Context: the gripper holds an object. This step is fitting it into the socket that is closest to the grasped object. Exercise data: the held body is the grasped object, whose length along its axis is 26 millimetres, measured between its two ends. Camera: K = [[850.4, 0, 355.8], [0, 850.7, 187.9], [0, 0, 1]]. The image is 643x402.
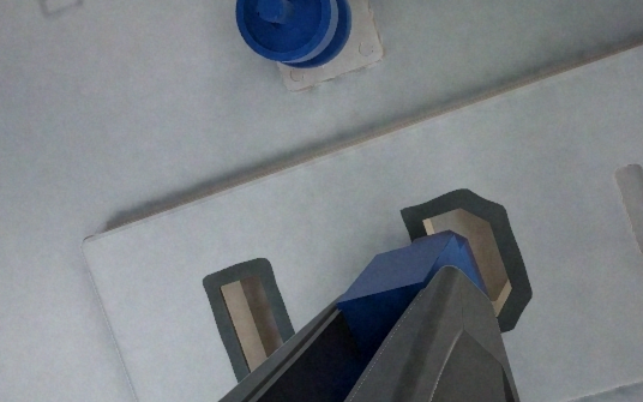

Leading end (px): (457, 282)
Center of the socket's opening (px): (470, 266)
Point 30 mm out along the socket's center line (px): (466, 314)
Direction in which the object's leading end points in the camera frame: [0.33, -0.31, 0.89]
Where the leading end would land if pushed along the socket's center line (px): (458, 272)

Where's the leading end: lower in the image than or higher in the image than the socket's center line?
Lower

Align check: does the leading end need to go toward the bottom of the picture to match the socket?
No

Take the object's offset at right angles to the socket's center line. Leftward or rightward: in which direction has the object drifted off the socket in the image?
Leftward

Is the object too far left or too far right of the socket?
left

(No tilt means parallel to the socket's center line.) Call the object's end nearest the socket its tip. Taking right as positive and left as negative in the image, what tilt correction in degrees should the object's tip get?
-10.9°

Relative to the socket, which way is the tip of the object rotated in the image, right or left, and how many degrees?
Right, 10.9 degrees

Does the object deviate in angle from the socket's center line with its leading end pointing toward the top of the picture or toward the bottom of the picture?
Up

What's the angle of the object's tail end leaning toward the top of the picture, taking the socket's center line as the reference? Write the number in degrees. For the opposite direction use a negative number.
-12.1
